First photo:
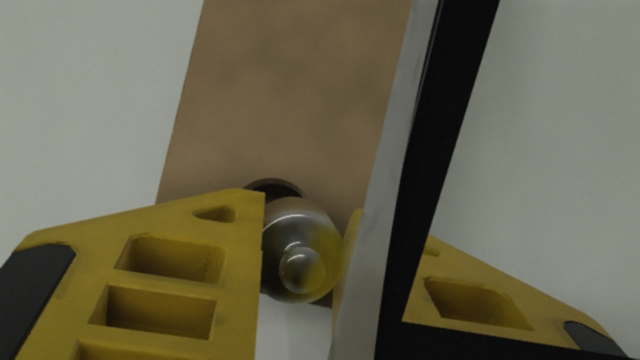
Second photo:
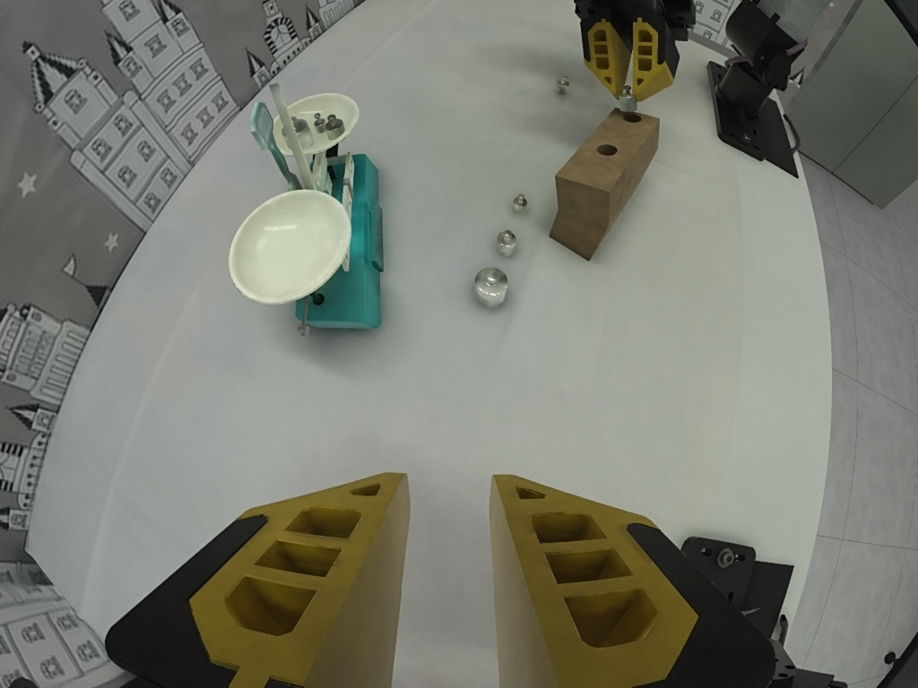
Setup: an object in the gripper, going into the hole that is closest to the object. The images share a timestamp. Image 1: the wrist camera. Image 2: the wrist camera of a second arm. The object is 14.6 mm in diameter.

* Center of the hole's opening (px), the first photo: [271, 222]
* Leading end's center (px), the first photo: [290, 239]
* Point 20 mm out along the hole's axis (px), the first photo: [268, 218]
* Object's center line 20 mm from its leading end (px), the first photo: [302, 271]
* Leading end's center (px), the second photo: [628, 110]
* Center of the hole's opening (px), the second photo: [632, 118]
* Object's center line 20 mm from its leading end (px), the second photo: [627, 86]
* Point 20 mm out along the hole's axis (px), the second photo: [632, 96]
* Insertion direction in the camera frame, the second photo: [0.25, 0.50, 0.83]
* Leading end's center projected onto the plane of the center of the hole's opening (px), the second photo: [628, 116]
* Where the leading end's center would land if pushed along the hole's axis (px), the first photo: [290, 239]
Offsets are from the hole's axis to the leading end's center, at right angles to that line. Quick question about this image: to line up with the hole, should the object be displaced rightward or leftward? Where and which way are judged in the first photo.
It should be displaced leftward.
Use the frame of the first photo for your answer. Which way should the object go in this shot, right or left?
It should go left.
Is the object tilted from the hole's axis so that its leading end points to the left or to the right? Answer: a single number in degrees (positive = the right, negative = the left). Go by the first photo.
-5
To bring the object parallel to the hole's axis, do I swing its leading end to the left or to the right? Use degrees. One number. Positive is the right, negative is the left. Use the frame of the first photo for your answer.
5
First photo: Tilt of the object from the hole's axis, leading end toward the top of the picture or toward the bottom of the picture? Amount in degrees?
Up, 13 degrees
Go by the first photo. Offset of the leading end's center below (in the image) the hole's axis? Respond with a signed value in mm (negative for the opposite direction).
3.0
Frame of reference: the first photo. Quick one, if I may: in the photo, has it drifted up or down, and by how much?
Down, 3.0 mm
